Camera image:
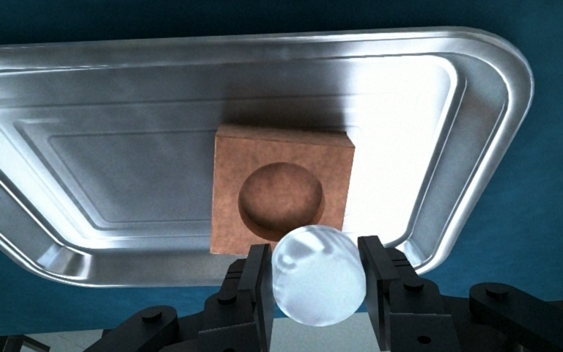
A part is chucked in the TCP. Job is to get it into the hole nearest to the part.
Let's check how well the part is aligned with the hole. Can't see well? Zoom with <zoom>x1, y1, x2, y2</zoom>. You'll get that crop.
<zoom>140, 120, 370, 350</zoom>
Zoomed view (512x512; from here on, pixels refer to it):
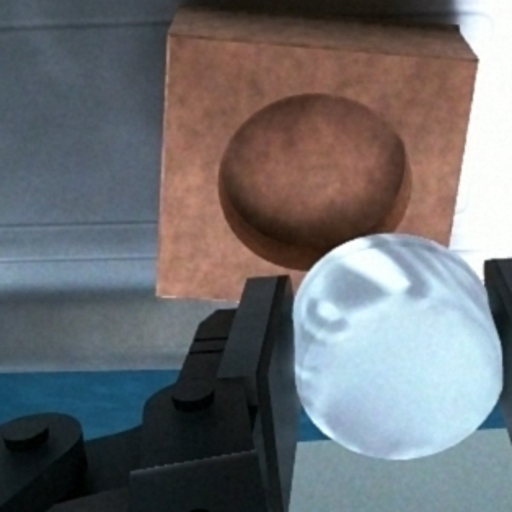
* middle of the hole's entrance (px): (315, 185)
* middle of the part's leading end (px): (390, 317)
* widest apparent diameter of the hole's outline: 195 px
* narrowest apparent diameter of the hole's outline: 177 px
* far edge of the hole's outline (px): (329, 270)
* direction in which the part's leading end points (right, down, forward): [0.02, -0.38, 0.92]
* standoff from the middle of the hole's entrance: 29.9 mm
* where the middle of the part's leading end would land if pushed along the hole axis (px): (373, 234)
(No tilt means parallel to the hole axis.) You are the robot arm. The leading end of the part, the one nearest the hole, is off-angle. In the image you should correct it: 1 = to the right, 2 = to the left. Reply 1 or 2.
2
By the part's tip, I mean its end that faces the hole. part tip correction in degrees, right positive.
-3.9
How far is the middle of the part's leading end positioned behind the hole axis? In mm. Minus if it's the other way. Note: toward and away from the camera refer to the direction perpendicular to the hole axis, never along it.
12.0
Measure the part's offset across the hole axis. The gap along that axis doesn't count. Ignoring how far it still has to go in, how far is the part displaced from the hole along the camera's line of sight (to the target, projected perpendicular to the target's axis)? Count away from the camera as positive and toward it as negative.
+12.0 mm
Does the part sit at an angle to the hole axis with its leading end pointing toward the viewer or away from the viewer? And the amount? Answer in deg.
toward, 1.9°
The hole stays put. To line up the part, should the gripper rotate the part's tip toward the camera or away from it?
Rotate the tip 1.9° away from the camera.
